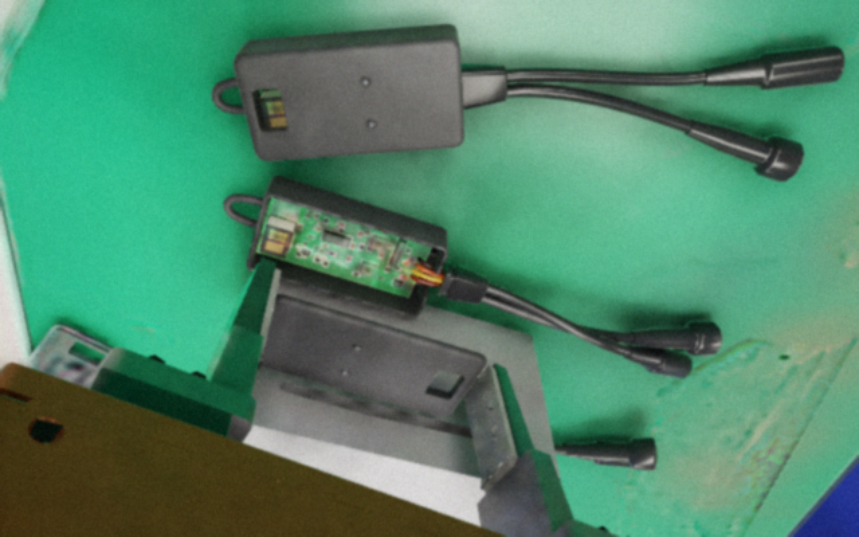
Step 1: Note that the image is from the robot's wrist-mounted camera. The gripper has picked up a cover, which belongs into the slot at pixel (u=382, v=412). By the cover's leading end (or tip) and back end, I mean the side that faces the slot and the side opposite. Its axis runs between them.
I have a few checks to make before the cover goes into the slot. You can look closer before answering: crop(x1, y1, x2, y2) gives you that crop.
crop(160, 77, 620, 537)
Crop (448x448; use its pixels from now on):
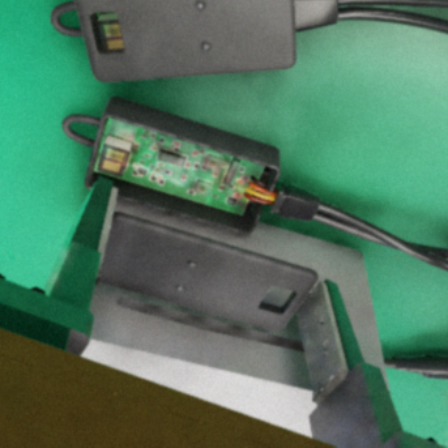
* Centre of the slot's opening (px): (216, 326)
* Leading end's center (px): (186, 306)
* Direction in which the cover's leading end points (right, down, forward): [-0.35, 0.66, 0.67]
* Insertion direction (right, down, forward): [-0.35, 0.76, 0.55]
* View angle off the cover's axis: 36°
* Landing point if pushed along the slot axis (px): (184, 311)
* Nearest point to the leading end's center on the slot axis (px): (219, 322)

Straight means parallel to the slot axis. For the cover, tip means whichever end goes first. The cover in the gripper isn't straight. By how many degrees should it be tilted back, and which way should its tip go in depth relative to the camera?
9°, tip toward the camera

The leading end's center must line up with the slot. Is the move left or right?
Right
